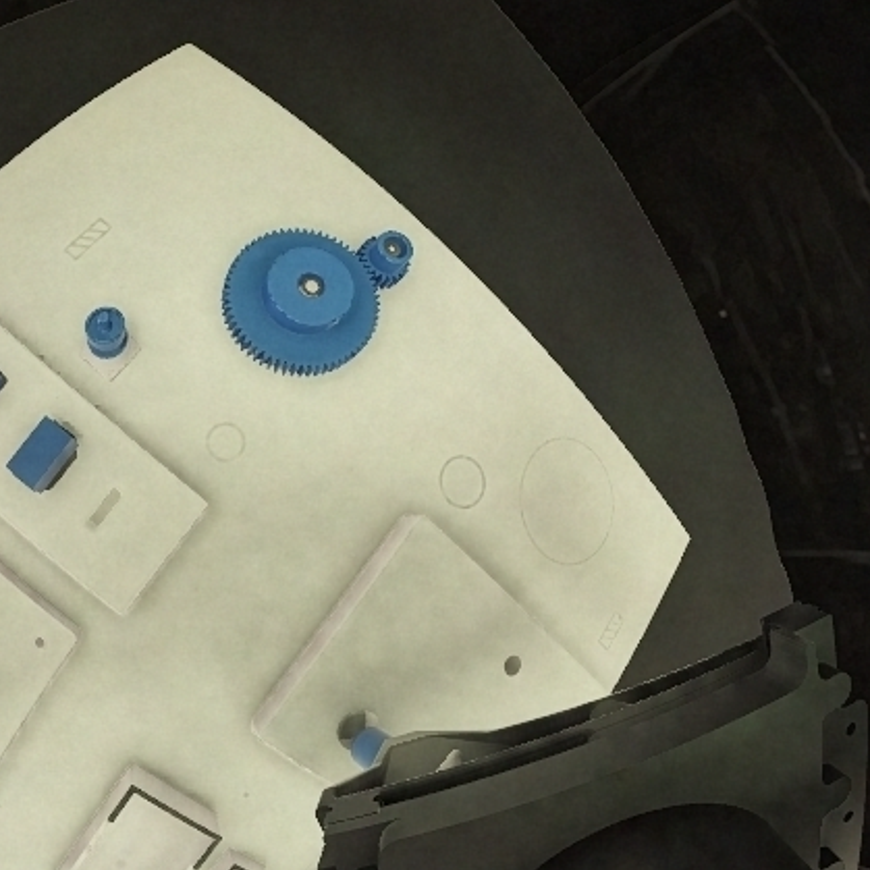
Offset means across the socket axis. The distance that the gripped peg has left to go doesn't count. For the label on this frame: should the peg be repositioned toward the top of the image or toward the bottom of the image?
Top
